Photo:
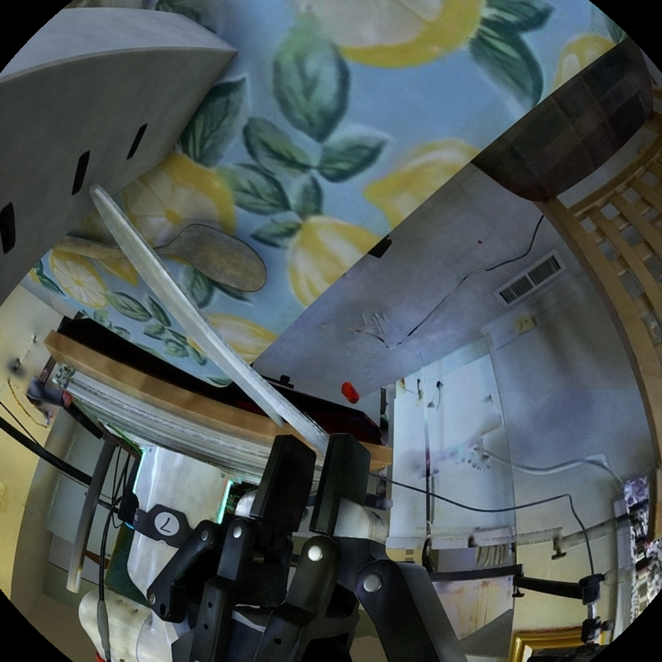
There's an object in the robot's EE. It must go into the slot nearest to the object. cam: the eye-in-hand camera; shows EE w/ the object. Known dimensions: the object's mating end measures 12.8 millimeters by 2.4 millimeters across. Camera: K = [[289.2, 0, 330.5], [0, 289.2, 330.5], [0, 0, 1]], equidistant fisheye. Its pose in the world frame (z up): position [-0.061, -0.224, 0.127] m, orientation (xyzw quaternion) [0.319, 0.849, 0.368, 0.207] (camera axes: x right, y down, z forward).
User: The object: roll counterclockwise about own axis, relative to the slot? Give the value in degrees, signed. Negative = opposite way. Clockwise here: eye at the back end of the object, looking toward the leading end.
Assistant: 8

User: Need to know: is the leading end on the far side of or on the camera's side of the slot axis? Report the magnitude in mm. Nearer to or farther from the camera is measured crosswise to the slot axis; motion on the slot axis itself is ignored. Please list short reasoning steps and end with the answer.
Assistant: Leading end at (91, 186), slot at (80, 173)
Gap along the axis ≈ 2.6 mm
Pushed straight in, it lands at (86, 182)
Its miss has a component of 9.4 px away from the camera
Scale that way ≈ 1.34 px/mm
Offset = 9.4 / 1.34 = 7.0 mm
So: far side, 7.0 mm

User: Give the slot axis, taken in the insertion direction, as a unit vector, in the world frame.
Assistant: [0.00, -1.00, 0.00]

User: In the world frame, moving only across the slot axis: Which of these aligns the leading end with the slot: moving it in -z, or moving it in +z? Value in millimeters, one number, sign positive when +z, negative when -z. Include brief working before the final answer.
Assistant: Move down in the image ≈ -1.0 mm, along [0.68, 0.00, 0.74]
Move away from the camera ≈ -7.0 mm, along [0.74, 0.00, -0.68]
z: -1.0 × 0.74 + -7.0 × -0.68 = 4.0 mm
So: 4.0

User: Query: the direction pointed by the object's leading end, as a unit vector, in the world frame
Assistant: [-0.14, -0.97, -0.20]

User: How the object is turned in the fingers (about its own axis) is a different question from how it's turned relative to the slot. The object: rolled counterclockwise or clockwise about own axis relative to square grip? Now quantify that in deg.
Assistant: counterclockwise, 9 deg

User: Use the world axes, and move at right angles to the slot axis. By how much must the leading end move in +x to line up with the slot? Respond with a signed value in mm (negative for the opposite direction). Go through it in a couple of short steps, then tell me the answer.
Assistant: Move down in the image ≈ -1.0 mm, along [0.68, 0.00, 0.74]
Move away from the camera ≈ -7.0 mm, along [0.74, 0.00, -0.68]
x: -1.0 × 0.68 + -7.0 × 0.74 = -5.9 mm
So: -5.9

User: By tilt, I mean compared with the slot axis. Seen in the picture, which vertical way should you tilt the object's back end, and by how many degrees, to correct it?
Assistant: Up, 14°

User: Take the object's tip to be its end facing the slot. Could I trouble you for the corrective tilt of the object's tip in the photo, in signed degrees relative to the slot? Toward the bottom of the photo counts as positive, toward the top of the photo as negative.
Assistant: +14°

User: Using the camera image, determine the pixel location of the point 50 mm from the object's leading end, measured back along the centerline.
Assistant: (181, 303)

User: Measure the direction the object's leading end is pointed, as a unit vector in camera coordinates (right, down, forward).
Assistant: [-0.55, -0.72, -0.43]

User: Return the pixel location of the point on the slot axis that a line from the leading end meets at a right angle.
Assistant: (86, 177)
